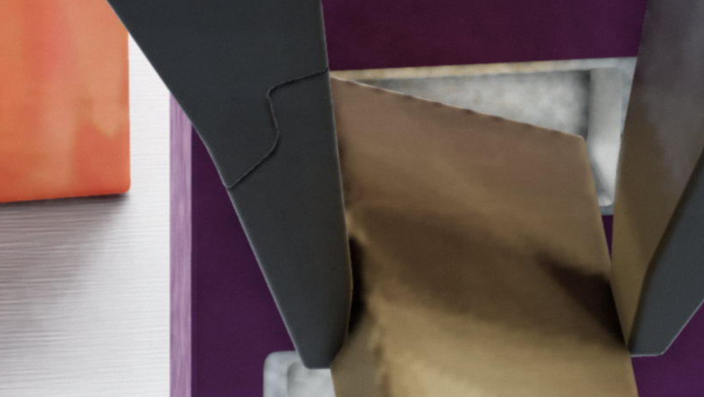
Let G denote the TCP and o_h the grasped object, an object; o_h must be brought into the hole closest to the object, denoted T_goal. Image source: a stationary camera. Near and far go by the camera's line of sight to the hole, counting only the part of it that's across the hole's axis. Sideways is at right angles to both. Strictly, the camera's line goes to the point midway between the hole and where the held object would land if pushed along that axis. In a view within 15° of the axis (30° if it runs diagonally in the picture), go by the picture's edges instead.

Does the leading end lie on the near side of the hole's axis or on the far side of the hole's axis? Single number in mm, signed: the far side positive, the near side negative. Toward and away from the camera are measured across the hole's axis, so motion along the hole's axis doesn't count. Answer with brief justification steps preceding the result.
Leading end at [438, 142], hole at [455, 144]
Gap along the axis ≈ 4.7 mm
Pushed straight in, it lands at [430, 124]
Its miss has a component of 28.3 px to the near side
Scale that way ≈ 8.17 px/mm
Offset = 28.3 / 8.17 = 3.5 mm
Answer: -3.5
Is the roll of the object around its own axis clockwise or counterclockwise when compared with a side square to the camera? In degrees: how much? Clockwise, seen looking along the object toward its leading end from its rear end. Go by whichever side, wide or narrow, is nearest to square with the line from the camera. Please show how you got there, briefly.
Across its leading end, its midline runs from [306, 111] to [567, 173]
Square to the camera, that would run from [300, 178] to [576, 106]
So it's rolled about 34° clockwise
Answer: clockwise, 34 degrees
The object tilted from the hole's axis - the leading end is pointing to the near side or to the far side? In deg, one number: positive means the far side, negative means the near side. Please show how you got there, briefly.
Leading end at [438, 142]
30 mm back along its center line: [483, 315]
If it were straight, that would be at [490, 263]
The difference has a component of 48.2 px to the far side
At about 8.62 px/mm, that's 48.2 / 8.62 = 5.6 mm
Its rear end leans asin(5.6 / 30) = 11° that way, so its leading end points to the near side
Answer: -11
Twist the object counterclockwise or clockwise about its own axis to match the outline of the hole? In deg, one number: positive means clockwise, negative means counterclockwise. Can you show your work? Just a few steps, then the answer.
Across its leading end, its midline runs from [306, 111] to [567, 173]
Matched to the hole, that would run from [296, 148] to [578, 136]
So it's rolled about 19° clockwise
Answer: -19
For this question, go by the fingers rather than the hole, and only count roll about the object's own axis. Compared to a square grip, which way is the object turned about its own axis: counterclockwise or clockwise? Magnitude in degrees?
clockwise, 19 degrees
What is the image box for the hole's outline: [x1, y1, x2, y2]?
[287, 66, 623, 223]
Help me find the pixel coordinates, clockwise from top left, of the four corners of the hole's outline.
[289, 82], [623, 66], [617, 205], [287, 223]
